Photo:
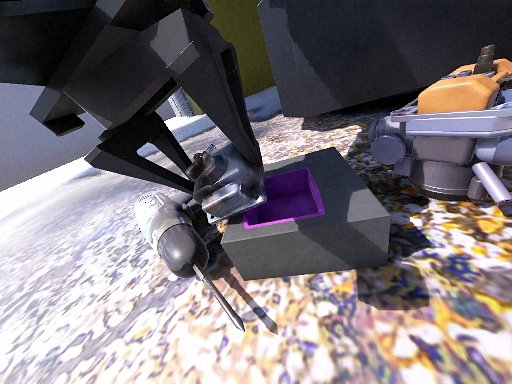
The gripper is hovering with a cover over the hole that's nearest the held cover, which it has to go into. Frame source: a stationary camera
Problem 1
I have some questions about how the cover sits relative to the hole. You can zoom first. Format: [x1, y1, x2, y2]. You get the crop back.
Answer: [60, 40, 350, 330]
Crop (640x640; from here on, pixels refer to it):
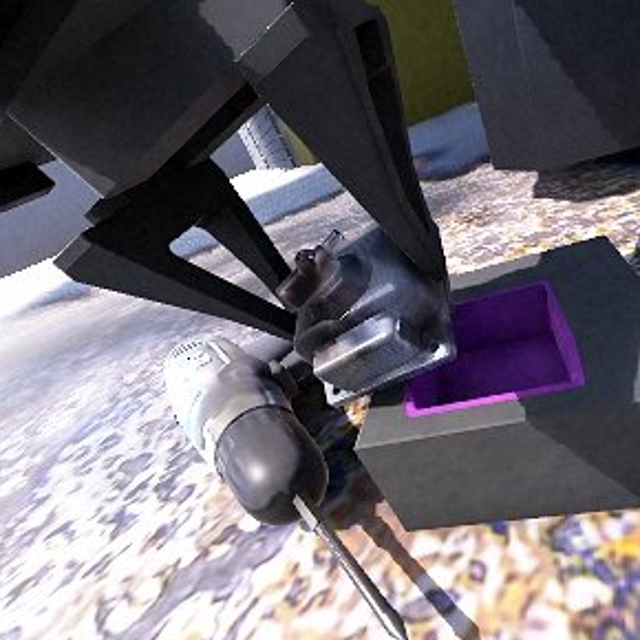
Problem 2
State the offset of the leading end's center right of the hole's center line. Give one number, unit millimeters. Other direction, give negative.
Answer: -31.7
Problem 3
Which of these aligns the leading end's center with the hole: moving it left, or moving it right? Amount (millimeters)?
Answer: 31.7 mm right
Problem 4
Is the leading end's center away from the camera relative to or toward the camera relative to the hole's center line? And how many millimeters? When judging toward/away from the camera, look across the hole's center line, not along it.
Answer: 10.4 mm away
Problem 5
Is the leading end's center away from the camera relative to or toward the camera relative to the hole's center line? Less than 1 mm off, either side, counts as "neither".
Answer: Away
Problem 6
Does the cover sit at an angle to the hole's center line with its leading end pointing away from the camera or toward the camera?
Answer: Away
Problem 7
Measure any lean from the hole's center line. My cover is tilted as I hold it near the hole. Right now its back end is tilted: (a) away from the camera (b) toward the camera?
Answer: b
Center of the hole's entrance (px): (482, 339)
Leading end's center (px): (388, 315)
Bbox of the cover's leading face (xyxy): [326, 225, 462, 414]
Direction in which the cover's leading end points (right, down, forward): [0.54, 0.47, 0.70]
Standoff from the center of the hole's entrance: 20.2 mm
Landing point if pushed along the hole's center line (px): (406, 354)
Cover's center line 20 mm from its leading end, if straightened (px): (368, 270)
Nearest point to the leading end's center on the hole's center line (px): (468, 296)
